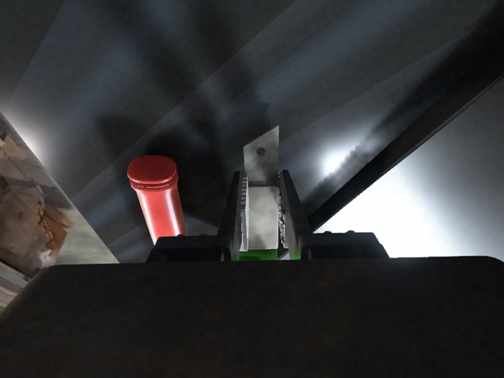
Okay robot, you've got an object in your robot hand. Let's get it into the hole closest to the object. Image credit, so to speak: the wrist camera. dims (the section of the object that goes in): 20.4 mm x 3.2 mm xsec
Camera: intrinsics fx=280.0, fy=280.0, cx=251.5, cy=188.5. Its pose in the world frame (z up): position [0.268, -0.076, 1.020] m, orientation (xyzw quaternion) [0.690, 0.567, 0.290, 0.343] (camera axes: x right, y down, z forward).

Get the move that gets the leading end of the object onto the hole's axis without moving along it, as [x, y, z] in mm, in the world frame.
[-2.6, -8.9, 4.2]
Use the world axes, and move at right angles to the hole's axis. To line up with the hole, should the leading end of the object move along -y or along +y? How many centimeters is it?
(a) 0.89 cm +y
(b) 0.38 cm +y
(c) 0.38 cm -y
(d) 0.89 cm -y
d
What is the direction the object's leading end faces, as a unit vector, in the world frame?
[0.93, -0.17, 0.34]
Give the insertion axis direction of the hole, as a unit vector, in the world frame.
[0.96, -0.28, 0.00]
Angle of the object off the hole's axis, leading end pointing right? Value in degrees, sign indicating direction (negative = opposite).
+10.2
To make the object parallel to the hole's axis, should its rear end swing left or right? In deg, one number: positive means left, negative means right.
-10.2
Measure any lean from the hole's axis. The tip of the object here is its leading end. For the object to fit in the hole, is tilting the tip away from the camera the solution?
Yes
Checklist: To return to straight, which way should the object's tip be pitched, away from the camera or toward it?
The tip should be pitched 17.9° away from the camera.
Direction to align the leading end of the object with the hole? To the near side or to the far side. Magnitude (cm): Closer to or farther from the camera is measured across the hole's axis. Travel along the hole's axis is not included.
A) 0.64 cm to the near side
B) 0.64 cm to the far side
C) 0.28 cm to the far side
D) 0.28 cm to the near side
A
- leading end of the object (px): [262, 249]
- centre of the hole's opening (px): [247, 259]
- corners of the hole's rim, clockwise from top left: [230, 255], [264, 256], [264, 264], [229, 263]
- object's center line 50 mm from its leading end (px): [263, 185]
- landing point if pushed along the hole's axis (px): [260, 254]
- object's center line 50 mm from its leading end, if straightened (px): [274, 208]
